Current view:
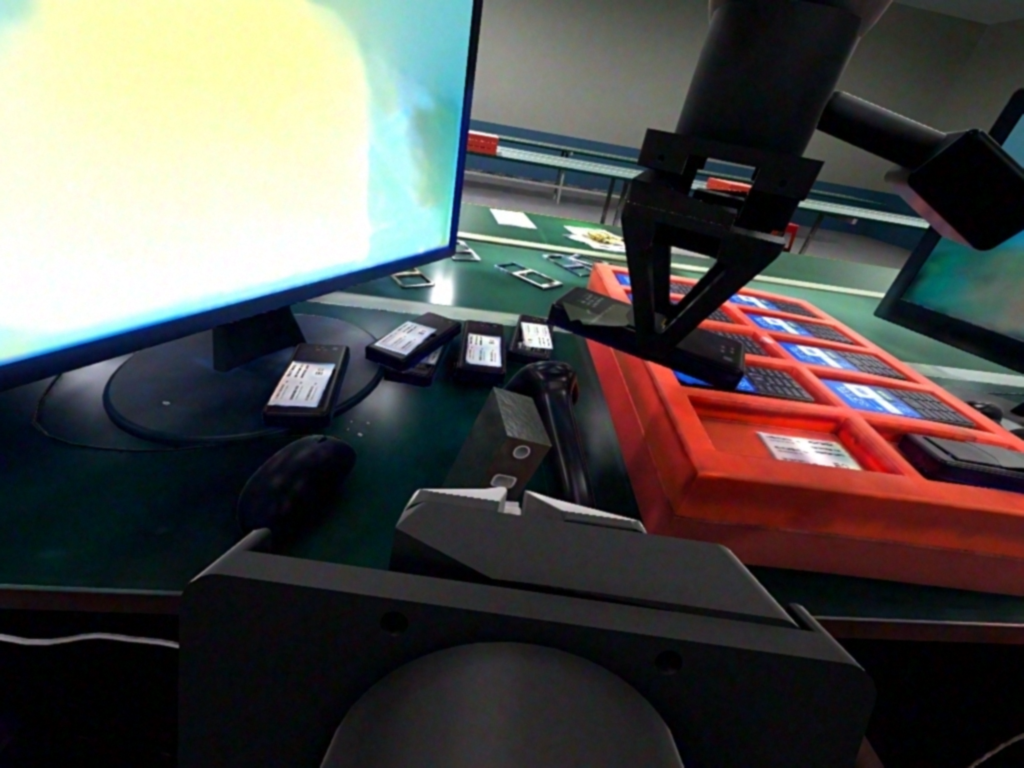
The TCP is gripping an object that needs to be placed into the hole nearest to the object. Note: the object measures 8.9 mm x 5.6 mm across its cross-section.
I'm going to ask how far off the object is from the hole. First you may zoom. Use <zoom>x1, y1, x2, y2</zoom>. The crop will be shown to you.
<zoom>450, 430, 560, 540</zoom>
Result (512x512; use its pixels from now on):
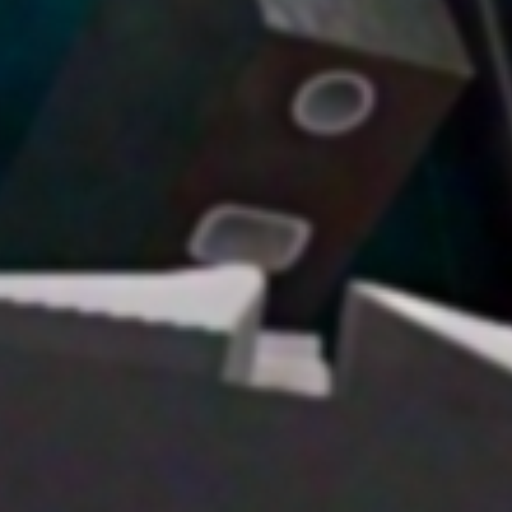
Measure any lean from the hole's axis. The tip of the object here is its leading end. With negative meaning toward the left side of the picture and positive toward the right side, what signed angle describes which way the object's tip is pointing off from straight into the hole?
+10°
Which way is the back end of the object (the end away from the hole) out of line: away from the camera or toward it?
Toward it
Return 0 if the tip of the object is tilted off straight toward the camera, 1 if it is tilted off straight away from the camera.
1
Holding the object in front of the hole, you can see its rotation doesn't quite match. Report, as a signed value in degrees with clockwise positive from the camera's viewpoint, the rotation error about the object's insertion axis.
-22 degrees
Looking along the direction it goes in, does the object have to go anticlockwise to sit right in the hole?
No
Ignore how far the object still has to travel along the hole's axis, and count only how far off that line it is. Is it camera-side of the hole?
Yes.
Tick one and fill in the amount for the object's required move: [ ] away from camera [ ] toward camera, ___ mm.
Away from camera, 6.3 mm
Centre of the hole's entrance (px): (249, 239)
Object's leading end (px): (282, 339)
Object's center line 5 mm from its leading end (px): (280, 372)
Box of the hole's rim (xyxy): [200, 212, 298, 265]
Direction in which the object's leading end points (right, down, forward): [0.03, -0.32, 0.95]
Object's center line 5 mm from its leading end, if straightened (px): (293, 382)
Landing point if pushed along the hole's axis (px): (246, 196)
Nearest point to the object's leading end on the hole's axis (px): (284, 383)
